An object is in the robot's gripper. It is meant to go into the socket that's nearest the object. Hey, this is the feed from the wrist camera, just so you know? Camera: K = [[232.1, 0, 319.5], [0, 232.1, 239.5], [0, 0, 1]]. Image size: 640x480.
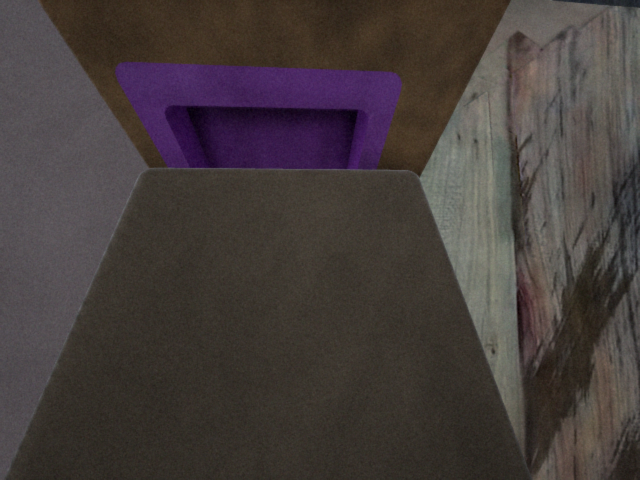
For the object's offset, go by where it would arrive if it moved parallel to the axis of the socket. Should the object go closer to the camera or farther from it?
Farther
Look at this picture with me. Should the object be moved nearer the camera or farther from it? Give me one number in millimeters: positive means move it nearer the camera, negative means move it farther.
-4.5 mm
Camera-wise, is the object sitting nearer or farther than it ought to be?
nearer
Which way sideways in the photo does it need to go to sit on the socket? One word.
left
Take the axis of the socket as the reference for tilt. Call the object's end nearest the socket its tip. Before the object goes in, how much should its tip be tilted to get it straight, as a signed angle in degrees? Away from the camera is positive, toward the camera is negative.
+5°
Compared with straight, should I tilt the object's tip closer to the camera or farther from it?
Farther from the camera.
